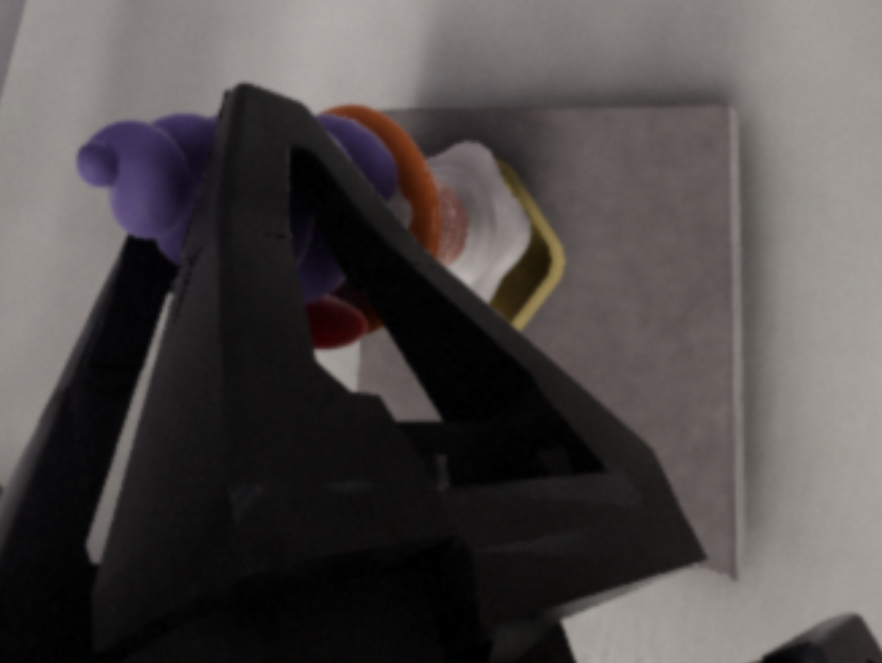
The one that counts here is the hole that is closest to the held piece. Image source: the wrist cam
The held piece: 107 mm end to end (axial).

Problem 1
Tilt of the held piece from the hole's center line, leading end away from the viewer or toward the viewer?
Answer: toward
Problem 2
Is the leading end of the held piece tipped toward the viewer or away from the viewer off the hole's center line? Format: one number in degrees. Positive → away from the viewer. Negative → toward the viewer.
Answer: -10
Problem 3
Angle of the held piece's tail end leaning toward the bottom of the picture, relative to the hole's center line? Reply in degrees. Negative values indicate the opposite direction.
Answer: -1
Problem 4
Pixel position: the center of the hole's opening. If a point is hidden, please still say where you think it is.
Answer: (469, 252)
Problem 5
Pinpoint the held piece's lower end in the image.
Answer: (457, 226)
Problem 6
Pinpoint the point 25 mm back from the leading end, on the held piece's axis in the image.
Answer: (395, 224)
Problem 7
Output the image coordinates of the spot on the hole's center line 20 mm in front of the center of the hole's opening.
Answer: (436, 254)
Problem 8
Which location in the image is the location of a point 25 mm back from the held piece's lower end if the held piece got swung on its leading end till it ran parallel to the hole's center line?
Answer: (411, 226)
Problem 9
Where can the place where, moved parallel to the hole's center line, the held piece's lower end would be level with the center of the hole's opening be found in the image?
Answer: (468, 226)
